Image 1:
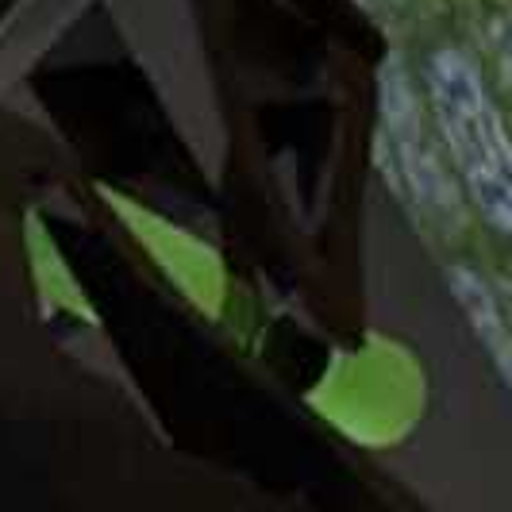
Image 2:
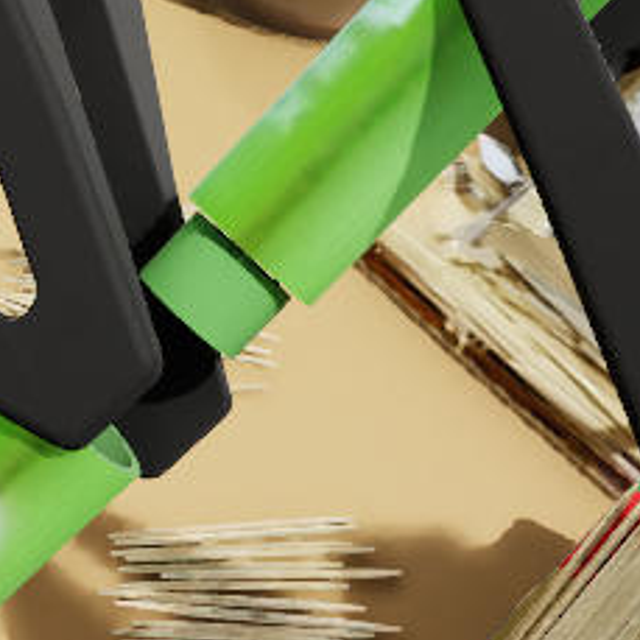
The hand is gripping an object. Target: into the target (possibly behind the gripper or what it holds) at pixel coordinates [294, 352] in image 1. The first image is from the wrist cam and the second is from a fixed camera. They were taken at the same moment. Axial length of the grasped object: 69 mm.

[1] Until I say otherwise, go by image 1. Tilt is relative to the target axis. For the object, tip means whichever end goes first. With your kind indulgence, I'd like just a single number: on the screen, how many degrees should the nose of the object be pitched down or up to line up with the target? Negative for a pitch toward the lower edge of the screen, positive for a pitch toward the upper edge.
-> +2.0°
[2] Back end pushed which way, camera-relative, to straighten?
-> Toward the camera.
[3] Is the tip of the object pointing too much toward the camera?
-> Yes
